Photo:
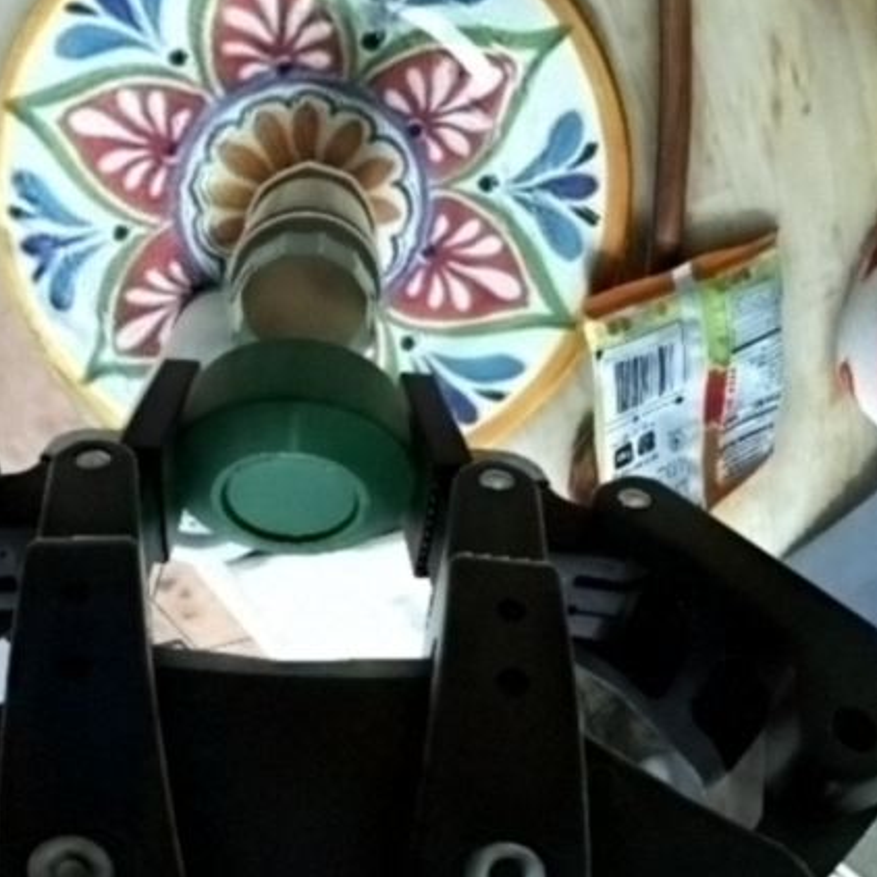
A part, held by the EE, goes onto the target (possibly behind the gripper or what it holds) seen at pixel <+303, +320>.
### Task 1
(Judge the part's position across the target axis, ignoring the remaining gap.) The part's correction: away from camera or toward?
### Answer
Toward the camera.
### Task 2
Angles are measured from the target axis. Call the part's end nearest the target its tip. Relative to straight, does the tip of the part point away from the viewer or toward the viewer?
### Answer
toward
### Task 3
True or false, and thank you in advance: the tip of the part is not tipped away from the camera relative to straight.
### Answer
True
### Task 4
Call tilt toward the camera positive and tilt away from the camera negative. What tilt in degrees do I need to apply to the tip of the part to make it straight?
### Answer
-13°
